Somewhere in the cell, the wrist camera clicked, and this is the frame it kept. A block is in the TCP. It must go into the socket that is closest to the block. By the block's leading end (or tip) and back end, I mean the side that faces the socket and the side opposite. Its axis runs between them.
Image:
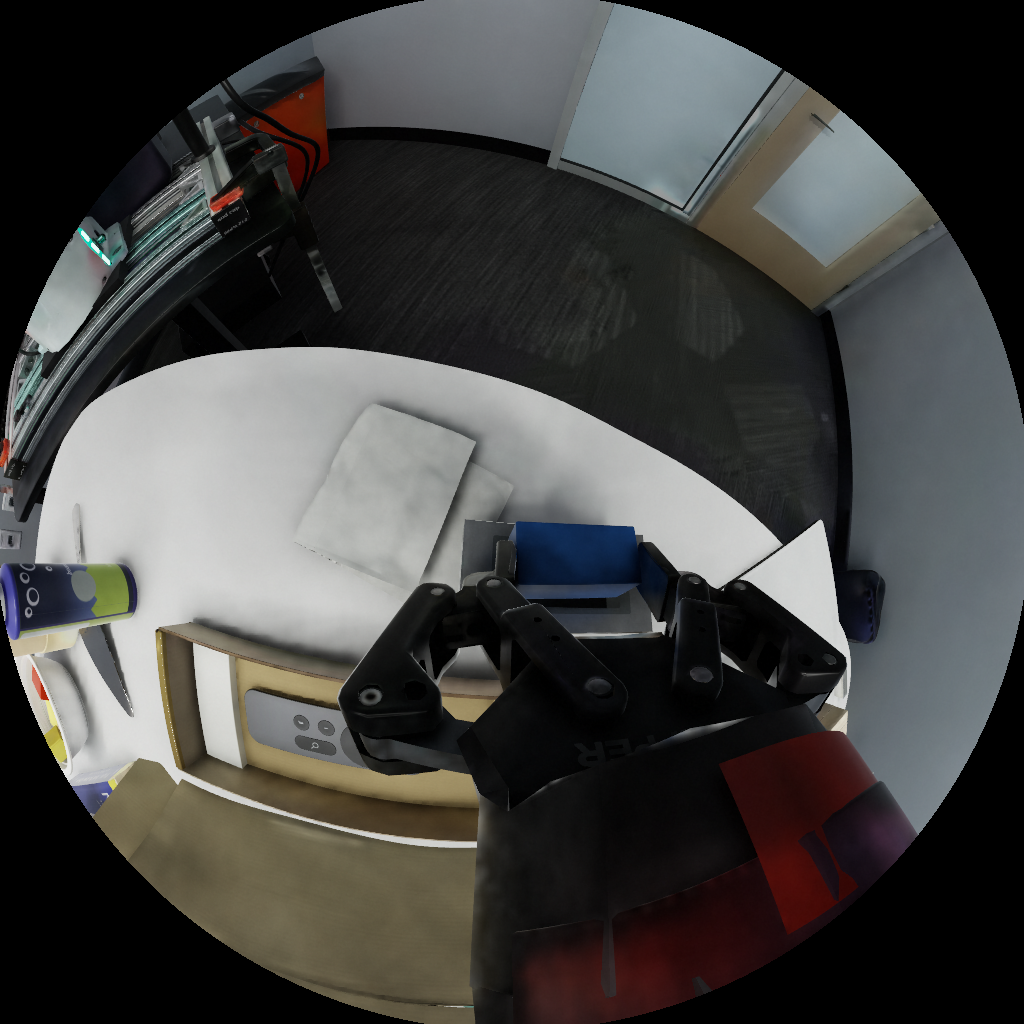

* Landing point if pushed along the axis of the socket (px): (560, 573)
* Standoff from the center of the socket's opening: 3 mm
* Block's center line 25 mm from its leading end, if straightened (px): (579, 556)

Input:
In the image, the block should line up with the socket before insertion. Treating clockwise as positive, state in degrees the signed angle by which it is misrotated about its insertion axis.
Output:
-3°
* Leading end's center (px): (562, 571)
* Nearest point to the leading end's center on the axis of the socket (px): (565, 574)
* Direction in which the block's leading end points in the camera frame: [-0.18, 0.43, 0.88]
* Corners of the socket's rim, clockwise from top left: (504, 541), (615, 550), (620, 608), (503, 604)
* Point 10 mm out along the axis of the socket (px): (570, 570)
